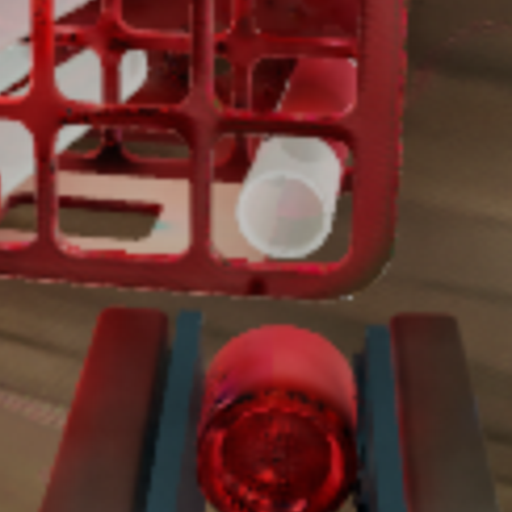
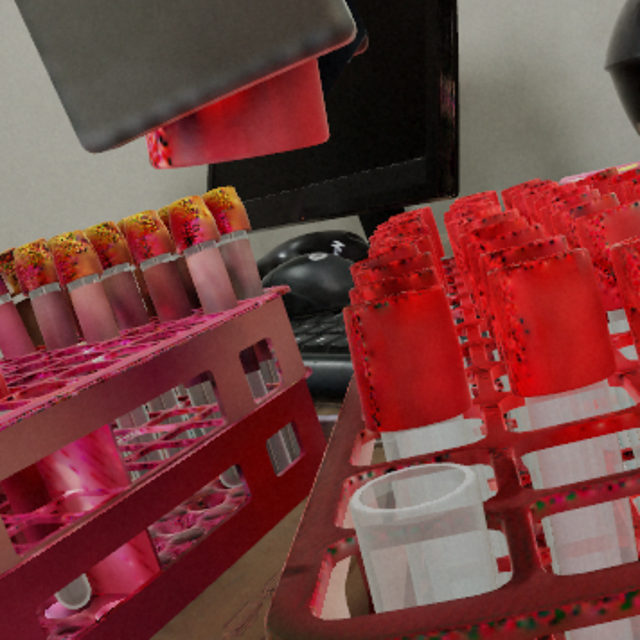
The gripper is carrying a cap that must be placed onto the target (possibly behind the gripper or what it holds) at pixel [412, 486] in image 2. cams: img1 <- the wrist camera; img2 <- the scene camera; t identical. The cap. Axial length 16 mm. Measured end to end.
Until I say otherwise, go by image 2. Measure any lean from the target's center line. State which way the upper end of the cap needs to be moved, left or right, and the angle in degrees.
Left, 6 degrees
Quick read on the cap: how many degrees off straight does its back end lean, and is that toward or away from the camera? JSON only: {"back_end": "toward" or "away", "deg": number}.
{"back_end": "toward", "deg": 6}
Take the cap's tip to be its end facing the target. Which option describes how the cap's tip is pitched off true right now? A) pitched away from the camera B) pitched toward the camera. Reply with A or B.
A
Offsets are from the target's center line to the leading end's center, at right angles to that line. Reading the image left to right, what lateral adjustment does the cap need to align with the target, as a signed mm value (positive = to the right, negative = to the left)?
+7.1 mm
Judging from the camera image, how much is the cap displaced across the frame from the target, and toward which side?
7.1 mm toward the left
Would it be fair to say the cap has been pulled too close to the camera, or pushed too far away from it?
pulled
